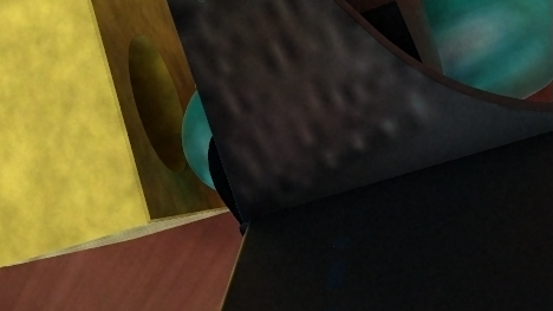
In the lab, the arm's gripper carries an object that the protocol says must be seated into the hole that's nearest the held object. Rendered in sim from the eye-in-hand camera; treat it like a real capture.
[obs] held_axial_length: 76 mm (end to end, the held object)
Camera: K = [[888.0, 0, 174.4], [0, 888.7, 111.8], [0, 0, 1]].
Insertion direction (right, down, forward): [-0.90, 0.30, 0.32]
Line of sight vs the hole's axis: 71°
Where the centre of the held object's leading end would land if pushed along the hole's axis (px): (183, 158)
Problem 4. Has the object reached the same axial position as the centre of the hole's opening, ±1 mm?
Yes
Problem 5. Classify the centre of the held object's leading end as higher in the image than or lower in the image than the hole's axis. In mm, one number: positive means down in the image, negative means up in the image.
11.7
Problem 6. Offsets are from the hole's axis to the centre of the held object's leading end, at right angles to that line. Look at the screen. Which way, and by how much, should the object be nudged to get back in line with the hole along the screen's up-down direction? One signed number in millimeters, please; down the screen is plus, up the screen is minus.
-11.7 mm
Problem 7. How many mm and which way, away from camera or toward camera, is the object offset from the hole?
3.4 mm away from the camera.
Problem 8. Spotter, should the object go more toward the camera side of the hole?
Yes
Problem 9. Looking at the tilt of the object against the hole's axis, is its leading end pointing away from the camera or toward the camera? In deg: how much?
6° toward
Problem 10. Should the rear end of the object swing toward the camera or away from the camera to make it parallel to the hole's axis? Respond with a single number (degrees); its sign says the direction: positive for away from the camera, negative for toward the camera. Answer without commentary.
-6
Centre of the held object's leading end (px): (187, 157)
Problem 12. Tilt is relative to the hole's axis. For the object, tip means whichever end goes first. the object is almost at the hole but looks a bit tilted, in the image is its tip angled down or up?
its tip is angled down.
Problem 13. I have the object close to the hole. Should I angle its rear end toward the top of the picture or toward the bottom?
Bottom
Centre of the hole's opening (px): (159, 102)
